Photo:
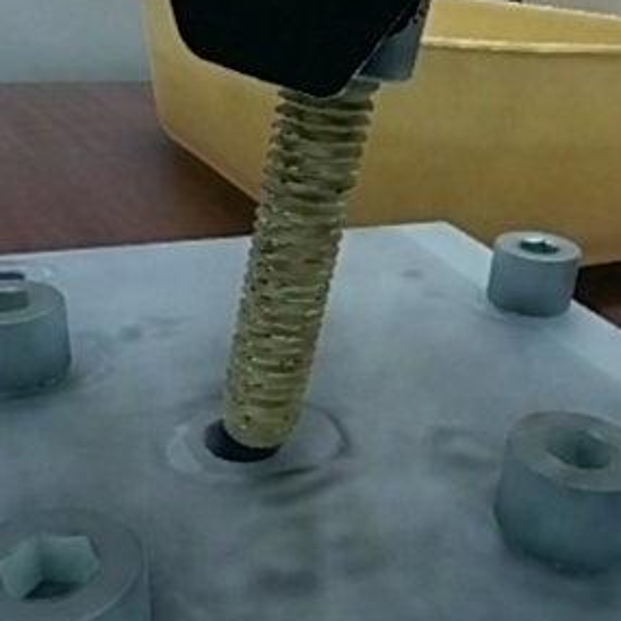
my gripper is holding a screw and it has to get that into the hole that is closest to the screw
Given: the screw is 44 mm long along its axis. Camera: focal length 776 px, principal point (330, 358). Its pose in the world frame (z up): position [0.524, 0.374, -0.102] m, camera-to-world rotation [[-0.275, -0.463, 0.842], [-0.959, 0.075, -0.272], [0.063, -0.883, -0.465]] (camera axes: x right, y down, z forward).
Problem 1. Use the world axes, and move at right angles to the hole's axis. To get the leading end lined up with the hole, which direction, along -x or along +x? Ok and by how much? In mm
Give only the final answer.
+x, 2.5 mm

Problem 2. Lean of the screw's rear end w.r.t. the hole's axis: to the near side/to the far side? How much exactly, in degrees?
Near side, 1°

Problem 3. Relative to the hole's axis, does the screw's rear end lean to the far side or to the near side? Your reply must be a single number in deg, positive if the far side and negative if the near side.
-1

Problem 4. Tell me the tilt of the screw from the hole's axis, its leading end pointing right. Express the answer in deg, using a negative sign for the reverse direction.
-9

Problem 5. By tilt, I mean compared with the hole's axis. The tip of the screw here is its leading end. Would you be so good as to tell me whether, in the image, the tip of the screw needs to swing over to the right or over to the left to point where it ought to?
It needs to swing 9° over to the right.

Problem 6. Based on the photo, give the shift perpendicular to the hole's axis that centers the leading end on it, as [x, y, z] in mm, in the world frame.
[2.5, 0.8, 0.0]

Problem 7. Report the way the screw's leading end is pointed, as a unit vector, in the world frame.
[0.05, 0.15, -0.99]

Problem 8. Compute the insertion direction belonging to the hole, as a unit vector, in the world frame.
[0.00, 0.00, -1.00]

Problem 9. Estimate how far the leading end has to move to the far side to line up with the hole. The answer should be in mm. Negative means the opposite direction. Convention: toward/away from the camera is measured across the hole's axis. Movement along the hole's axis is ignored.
2.3

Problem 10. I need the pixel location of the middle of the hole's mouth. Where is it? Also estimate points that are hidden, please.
(244, 438)

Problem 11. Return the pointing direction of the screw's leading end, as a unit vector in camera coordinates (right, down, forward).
[-0.22, 0.86, 0.46]

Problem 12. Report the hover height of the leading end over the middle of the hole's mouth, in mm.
2.4 mm

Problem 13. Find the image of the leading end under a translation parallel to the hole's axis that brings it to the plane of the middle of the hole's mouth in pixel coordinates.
(256, 451)

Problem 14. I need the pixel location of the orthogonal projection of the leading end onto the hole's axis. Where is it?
(244, 418)
